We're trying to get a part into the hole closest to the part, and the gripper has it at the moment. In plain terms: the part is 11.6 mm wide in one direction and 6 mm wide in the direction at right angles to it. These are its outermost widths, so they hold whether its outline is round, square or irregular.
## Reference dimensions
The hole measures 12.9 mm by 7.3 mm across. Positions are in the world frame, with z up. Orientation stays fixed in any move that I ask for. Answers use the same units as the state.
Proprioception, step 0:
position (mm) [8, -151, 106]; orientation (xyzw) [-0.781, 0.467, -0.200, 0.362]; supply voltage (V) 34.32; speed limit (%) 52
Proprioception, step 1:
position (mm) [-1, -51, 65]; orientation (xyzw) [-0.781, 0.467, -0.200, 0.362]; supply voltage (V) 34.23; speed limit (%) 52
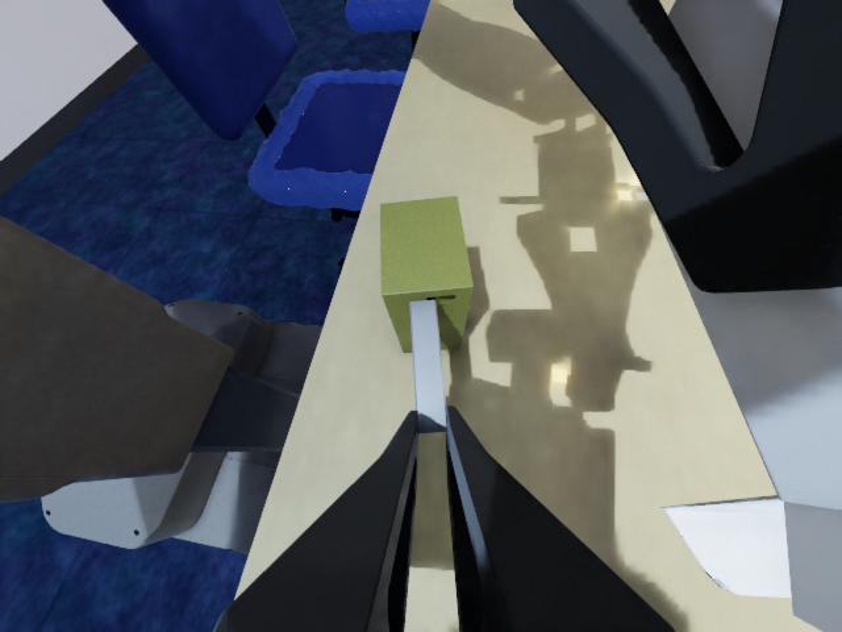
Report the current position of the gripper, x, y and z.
[-1, -51, 65]
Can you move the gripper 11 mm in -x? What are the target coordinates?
[-12, -51, 65]
